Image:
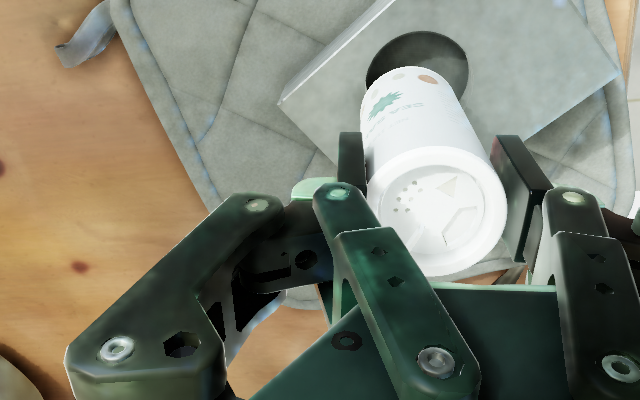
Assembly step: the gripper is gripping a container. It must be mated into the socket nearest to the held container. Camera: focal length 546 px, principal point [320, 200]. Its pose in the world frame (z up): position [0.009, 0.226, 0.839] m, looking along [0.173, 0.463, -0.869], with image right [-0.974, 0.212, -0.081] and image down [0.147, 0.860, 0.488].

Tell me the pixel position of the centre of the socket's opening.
[418, 85]

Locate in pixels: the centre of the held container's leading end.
[408, 113]

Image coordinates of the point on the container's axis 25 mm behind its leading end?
[413, 135]

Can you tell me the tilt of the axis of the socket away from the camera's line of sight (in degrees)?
18.2

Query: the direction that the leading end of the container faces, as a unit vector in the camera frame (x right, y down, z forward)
[0.07, -0.47, 0.88]

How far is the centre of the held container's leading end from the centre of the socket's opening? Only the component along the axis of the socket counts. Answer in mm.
3.5 mm

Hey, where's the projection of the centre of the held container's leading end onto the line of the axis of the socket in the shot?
[419, 88]

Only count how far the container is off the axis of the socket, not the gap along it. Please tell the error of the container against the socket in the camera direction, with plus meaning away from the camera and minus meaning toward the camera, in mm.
+9.8 mm

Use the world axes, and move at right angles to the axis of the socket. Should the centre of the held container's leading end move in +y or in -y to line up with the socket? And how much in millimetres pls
10.2 mm -y

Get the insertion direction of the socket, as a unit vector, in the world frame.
[0.00, 0.00, -1.00]

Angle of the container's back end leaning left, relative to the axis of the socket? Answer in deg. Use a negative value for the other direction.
-1.1

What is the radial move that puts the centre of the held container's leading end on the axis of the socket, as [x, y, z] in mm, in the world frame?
[-5.9, -10.2, 0.0]

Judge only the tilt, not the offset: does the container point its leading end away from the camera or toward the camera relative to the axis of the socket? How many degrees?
0.9 degrees away

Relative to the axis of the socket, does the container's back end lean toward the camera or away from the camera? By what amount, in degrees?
0.9 degrees toward

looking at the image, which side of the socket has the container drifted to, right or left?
left

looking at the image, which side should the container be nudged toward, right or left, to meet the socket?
right
